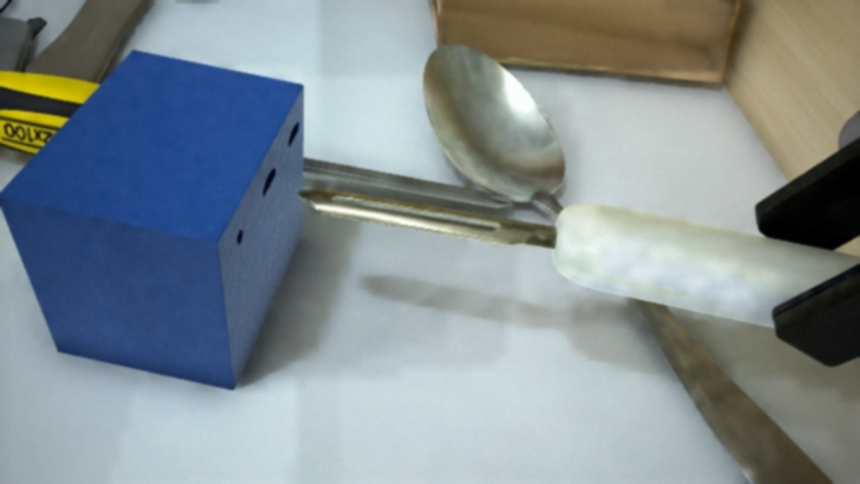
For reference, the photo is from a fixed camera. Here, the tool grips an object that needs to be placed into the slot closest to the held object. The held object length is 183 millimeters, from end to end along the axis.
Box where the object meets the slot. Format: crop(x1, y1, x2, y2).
crop(210, 110, 400, 300)
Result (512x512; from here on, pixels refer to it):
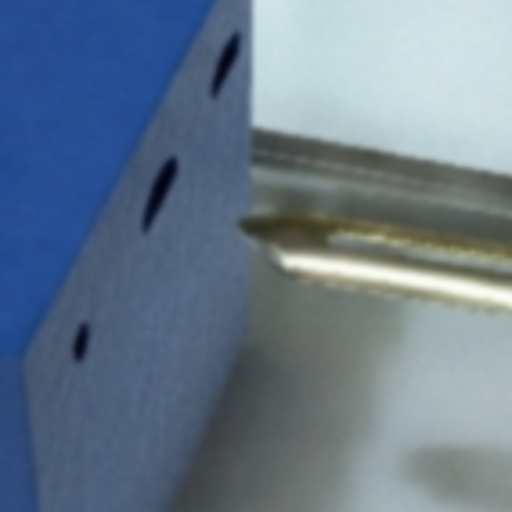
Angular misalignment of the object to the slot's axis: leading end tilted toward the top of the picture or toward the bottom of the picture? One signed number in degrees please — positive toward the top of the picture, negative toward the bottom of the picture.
0
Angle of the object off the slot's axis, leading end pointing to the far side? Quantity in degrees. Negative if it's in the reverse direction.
0
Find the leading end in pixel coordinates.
(236,223)
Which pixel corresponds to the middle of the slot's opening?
(159,190)
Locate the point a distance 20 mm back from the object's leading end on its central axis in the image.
(430,262)
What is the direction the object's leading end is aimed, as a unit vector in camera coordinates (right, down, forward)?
[-0.98, -0.20, 0.03]
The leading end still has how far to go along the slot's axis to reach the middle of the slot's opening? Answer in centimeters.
0.77 cm
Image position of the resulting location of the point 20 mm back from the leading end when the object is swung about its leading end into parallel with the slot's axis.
(430,263)
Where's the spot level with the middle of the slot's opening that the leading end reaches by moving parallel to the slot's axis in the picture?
(162,207)
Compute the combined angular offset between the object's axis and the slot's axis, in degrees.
0 degrees
